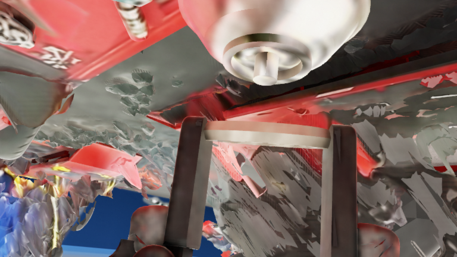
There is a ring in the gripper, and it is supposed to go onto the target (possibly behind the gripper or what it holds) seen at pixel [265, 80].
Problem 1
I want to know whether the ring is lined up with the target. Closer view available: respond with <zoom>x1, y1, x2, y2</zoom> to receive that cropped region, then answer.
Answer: <zoom>190, 20, 410, 240</zoom>
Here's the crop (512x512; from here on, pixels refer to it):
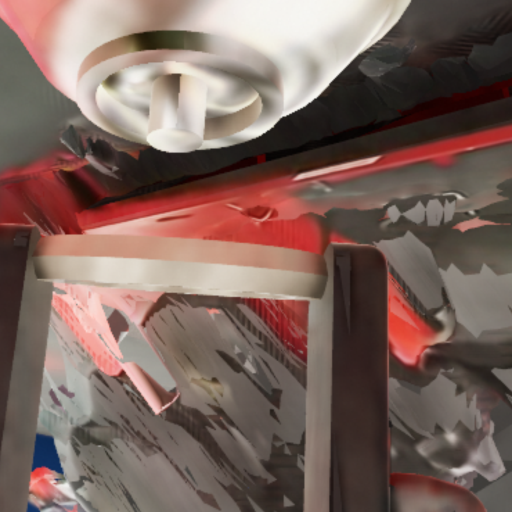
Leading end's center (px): (179, 249)
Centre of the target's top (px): (174, 140)
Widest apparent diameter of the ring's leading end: 297 px
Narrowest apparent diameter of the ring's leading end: 21 px
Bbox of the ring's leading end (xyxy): [34, 233, 330, 262]
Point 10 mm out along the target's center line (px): (169, 205)
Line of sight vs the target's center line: 64°
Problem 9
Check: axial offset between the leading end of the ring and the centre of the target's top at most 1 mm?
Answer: No
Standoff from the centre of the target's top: 16.4 mm
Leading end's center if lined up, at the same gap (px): (165, 249)
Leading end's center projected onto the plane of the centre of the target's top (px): (189, 140)
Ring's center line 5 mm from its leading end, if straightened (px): (177, 284)
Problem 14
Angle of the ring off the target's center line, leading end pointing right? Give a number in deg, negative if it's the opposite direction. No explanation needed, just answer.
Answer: -1
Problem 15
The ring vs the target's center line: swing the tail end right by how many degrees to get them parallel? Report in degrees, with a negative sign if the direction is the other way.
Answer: -1
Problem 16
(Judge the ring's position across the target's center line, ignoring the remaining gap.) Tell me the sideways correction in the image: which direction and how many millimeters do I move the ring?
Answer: Left, 2.0 mm
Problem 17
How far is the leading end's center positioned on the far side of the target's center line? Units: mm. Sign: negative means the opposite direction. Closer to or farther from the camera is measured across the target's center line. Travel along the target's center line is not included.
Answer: -0.5
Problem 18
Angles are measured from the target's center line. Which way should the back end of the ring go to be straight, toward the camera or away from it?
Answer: Toward the camera, by 14°.
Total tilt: 15°
